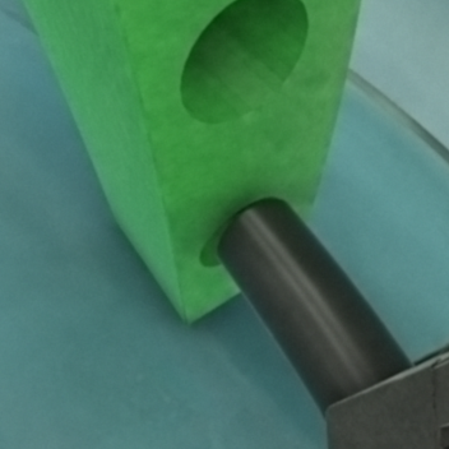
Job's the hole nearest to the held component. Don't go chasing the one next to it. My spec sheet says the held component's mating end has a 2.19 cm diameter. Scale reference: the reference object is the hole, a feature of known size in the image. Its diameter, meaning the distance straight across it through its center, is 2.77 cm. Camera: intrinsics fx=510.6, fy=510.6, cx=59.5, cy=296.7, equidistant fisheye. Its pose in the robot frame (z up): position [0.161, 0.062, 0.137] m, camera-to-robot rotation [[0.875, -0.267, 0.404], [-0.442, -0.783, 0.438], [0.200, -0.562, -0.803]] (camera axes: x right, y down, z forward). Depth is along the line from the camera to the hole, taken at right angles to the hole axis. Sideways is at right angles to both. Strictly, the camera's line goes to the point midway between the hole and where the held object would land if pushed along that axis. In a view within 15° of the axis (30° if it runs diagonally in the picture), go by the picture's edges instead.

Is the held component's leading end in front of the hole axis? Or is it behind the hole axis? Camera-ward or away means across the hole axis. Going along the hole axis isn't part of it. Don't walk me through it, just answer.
In front
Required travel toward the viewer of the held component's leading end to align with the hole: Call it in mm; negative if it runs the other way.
-12.9
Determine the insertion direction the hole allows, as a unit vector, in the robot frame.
[0.00, 1.00, 0.00]
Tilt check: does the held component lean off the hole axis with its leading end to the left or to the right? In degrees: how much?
0°
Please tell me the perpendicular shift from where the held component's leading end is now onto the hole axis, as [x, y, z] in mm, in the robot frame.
[8.2, 0.0, -10.3]
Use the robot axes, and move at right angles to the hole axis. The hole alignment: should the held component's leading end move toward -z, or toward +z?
-z
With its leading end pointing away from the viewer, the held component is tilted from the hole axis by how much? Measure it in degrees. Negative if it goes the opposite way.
8
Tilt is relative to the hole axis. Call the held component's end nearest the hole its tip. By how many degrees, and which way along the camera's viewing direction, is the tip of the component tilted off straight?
8° away from the camera
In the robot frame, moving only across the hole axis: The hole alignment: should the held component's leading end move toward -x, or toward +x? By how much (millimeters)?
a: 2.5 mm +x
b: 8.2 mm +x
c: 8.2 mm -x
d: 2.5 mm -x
b
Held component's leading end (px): (252, 230)
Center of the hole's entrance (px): (241, 233)
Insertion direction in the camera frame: [-0.44, -0.78, 0.44]
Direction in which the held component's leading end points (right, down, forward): [-0.36, -0.75, 0.55]
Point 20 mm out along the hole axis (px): (285, 292)
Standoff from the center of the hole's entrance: 6.1 mm
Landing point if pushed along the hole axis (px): (238, 212)
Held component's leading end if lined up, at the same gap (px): (254, 250)
